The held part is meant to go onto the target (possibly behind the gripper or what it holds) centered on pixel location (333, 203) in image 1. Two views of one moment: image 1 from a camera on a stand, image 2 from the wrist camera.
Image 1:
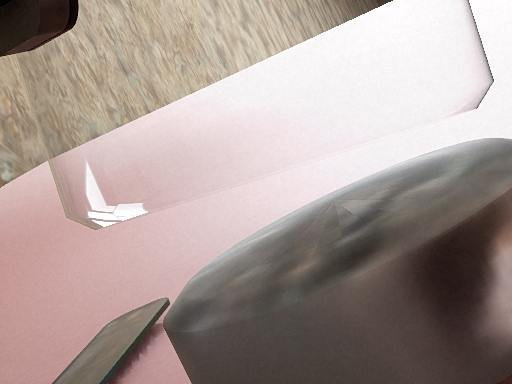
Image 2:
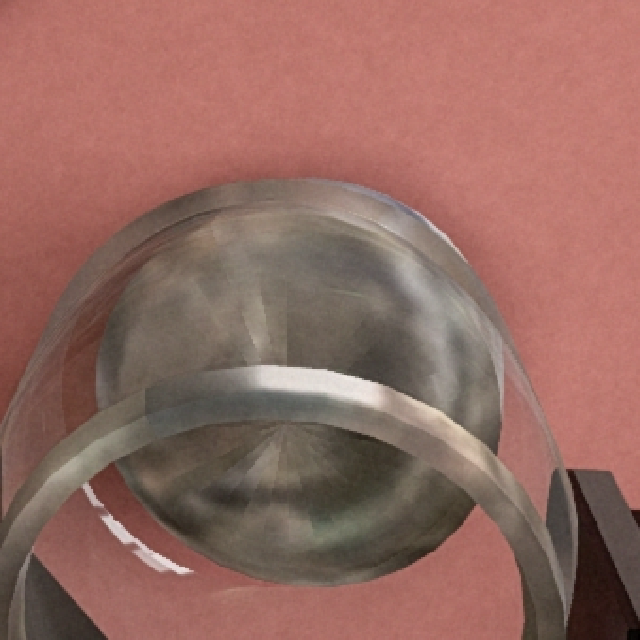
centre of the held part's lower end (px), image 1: (285, 169)
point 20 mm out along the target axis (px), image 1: (281, 95)
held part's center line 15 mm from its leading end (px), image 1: (259, 85)
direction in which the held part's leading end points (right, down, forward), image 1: [0.30, 0.95, 0.02]
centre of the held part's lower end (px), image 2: (275, 402)
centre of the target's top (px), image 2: (285, 421)
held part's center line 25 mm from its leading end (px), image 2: (274, 482)
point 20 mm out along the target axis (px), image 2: (261, 480)
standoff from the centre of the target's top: 8.0 mm
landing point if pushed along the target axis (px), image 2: (284, 380)
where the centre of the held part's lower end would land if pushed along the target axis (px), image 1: (305, 210)

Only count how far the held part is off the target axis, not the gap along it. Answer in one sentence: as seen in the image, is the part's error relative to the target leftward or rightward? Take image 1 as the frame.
Its error is leftward.

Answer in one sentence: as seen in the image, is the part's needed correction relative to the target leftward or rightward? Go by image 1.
Its needed correction is rightward.

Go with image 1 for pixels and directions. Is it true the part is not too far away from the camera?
No

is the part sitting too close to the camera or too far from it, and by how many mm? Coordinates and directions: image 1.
too far from the camera, 5.5 mm

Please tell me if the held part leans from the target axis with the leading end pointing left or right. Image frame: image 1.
left

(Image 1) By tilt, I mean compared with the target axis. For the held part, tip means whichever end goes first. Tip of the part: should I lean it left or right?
Right.

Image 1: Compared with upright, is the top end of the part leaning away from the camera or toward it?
away

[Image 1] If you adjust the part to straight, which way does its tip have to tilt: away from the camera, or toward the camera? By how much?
Away from the camera, 6.4 degrees
